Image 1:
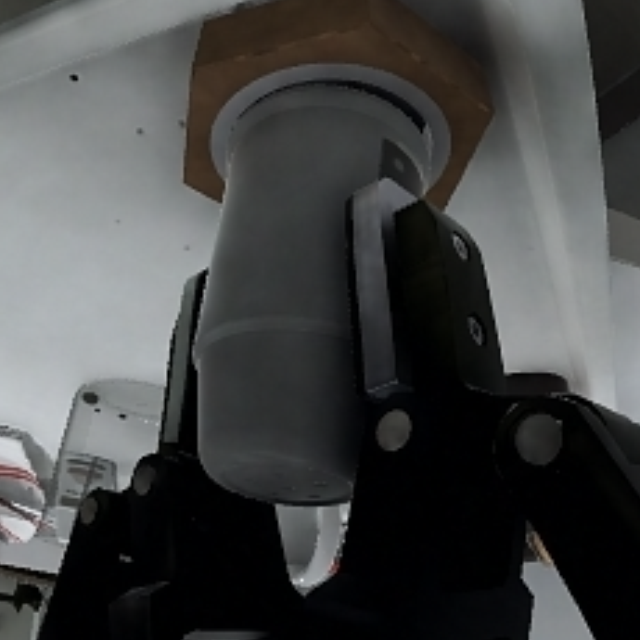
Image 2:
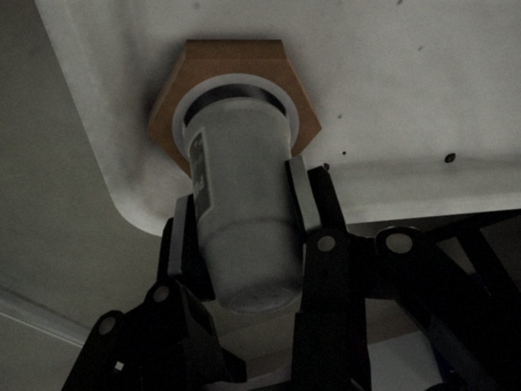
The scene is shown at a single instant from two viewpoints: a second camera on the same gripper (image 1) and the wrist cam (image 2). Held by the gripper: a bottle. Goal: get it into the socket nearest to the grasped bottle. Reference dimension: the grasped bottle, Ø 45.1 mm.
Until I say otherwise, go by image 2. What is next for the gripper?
Tilt the bottle's back end 7° closer to the camera, pivoting on its leading end. Shift the bottle 1.1 mm closer to the camera. Then slide it straight in.
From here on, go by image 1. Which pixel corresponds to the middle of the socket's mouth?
[330, 154]
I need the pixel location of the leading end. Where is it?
[327, 164]
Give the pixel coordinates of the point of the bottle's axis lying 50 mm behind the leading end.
[303, 363]
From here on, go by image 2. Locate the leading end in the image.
[237, 138]
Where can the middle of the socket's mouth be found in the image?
[236, 131]
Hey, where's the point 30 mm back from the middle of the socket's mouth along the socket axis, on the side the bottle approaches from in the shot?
[241, 179]
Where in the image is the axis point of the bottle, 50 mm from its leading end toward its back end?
[252, 239]
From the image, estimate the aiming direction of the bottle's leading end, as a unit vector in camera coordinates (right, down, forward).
[-0.14, -0.79, 0.59]
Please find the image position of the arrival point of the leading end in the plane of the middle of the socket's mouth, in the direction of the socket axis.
[237, 133]
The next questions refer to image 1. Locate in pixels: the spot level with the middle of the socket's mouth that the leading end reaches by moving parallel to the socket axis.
[328, 152]
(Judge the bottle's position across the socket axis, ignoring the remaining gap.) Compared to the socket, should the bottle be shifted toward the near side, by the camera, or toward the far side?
Toward the far side, 0.9 mm.
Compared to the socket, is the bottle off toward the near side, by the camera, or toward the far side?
Toward the near side, 0.9 mm.
